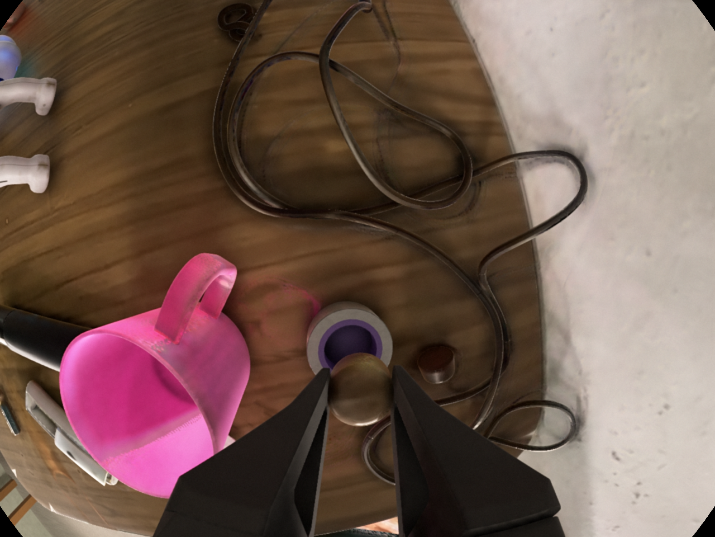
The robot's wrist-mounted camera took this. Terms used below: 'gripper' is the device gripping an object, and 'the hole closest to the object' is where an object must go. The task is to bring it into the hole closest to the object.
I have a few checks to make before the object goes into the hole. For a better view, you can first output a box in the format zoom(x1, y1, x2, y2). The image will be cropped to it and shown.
zoom(250, 280, 400, 430)
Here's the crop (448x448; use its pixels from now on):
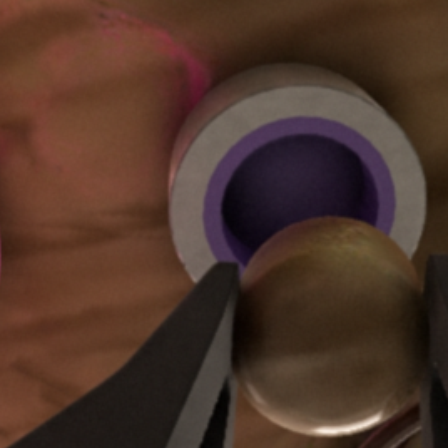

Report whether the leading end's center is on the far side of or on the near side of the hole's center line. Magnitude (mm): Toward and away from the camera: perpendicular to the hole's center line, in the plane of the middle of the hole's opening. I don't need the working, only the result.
near side, 3.2 mm

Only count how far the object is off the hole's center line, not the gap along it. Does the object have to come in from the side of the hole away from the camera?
No

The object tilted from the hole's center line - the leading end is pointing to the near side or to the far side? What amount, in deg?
far side, 10.7 degrees

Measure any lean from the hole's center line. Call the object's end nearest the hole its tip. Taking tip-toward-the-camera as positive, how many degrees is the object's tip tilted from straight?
-10.7 degrees

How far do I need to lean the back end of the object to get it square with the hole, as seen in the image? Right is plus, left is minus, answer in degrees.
5.9°
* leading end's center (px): [328, 302]
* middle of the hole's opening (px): [300, 211]
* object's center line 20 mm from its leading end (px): [329, 350]
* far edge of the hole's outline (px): [327, 279]
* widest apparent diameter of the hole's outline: 161 px
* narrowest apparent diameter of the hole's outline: 147 px

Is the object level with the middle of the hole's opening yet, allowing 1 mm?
no
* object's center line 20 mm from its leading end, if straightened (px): [355, 369]
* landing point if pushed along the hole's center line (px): [288, 199]
